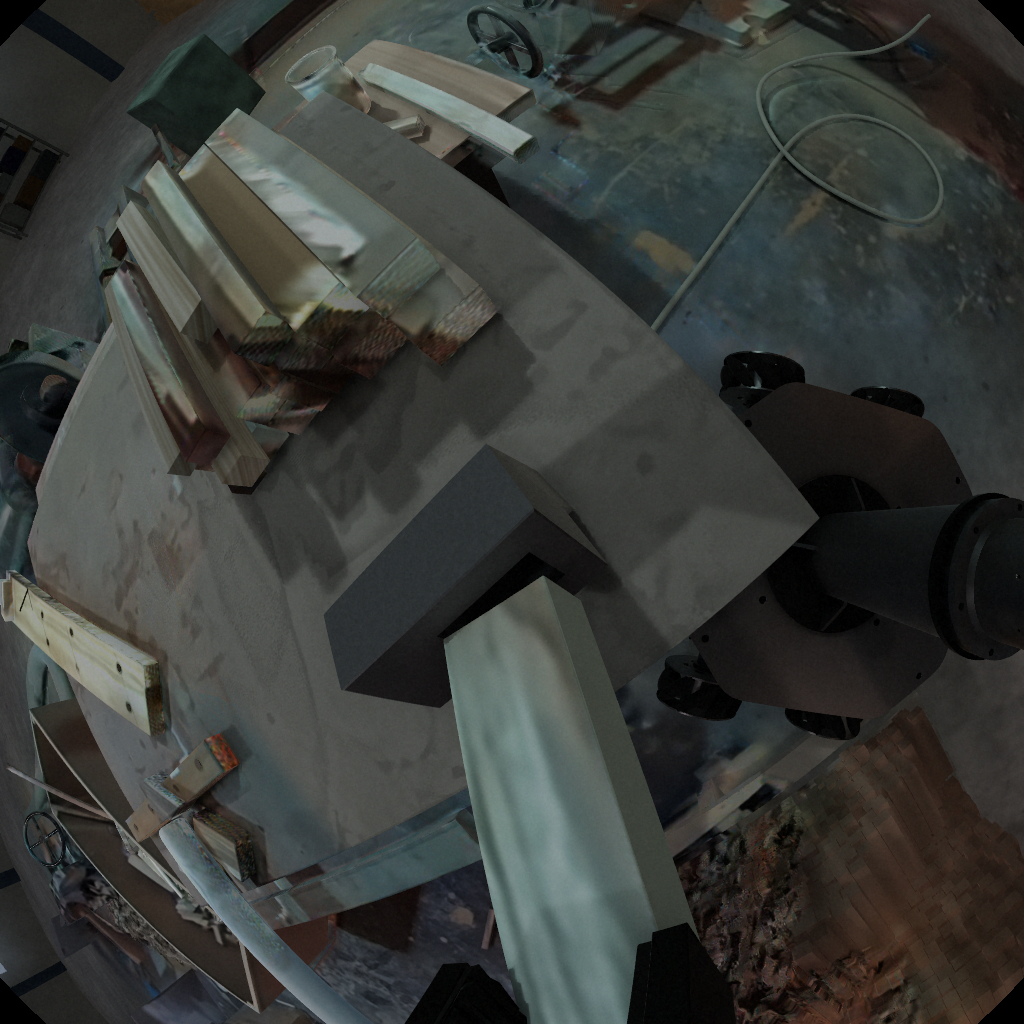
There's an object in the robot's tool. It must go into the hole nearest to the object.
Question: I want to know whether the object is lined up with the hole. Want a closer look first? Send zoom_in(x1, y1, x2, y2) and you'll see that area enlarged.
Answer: zoom_in(404, 404, 1024, 1024)
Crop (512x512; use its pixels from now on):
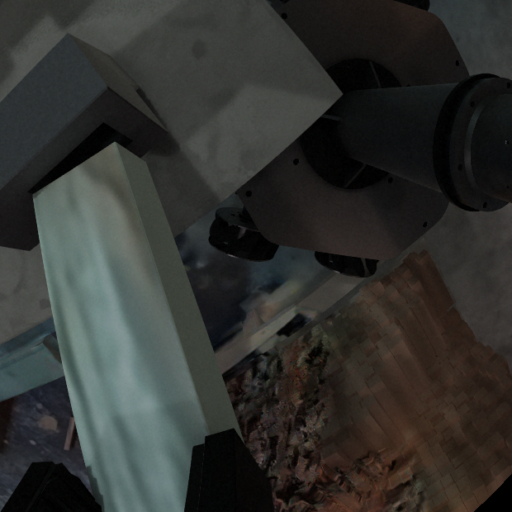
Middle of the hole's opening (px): (80, 166)
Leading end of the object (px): (88, 178)
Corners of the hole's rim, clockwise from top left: (27, 192), (103, 122), (133, 140), (62, 202)
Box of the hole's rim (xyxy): [27, 122, 133, 202]
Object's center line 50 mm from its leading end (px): (124, 312)
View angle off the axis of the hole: 57°
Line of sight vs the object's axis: 58°
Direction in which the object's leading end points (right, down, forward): [-0.21, -0.68, 0.71]
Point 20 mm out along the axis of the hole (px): (104, 209)
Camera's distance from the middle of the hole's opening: 14.6 cm
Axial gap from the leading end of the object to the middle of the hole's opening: 6.4 mm
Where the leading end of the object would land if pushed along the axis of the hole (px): (81, 166)
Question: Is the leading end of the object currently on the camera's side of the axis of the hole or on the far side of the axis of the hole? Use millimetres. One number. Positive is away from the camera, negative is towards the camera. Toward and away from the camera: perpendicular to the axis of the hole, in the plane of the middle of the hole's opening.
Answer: -0.1
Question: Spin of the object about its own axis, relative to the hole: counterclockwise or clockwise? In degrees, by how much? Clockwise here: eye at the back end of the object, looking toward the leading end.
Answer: 0°
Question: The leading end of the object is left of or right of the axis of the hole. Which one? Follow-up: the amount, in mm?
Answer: Right, 0.4 mm
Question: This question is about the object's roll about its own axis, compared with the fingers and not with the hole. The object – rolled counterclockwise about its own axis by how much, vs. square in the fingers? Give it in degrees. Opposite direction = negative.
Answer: +7
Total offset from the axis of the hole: 0.4 mm
